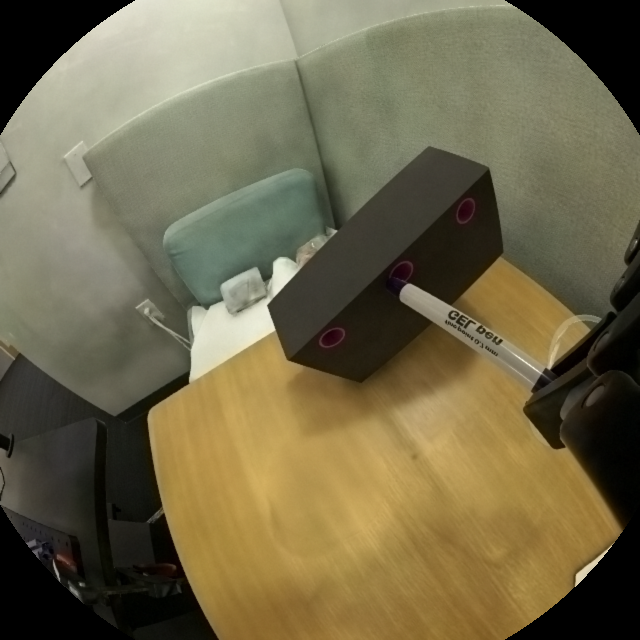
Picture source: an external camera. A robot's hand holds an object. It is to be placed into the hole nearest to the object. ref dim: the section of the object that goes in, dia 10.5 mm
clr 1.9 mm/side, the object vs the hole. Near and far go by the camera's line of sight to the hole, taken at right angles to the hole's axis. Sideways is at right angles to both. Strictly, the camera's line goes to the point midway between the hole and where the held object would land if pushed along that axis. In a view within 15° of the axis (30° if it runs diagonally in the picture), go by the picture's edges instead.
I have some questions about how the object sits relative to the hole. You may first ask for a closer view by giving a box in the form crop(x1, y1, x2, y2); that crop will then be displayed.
crop(330, 250, 430, 350)
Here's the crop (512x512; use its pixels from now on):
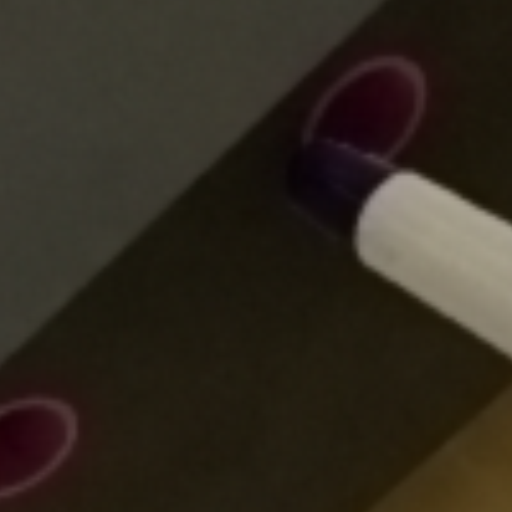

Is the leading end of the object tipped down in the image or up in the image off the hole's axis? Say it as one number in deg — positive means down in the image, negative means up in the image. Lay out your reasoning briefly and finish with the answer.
Leading end at (301,167)
30 mm back along its center line: (506,288)
If it were straight, that would be at (468,353)
The difference has a component of 71.4 px up in the image
At about 10.56 px/mm, that's 71.4 / 10.56 = 6.8 mm
Its rear end leans asin(6.8 / 30) = 13° that way, so its leading end points down in the image
Answer: 13

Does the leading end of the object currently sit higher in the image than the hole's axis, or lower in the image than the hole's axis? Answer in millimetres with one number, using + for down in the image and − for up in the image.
8.6

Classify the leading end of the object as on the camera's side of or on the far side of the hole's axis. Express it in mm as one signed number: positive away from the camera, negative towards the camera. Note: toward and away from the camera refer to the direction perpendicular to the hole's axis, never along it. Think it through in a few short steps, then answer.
Leading end at (301,167), hole at (365,121)
Gap along the axis ≈ 1.8 mm
Pushed straight in, it lands at (292,157)
Its miss has a component of 26.6 px towards the camera
Scale that way ≈ 5.63 px/mm
Offset = 26.6 / 5.63 = 4.7 mm
Answer: -4.7
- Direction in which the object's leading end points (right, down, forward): [-0.45, -0.47, 0.76]
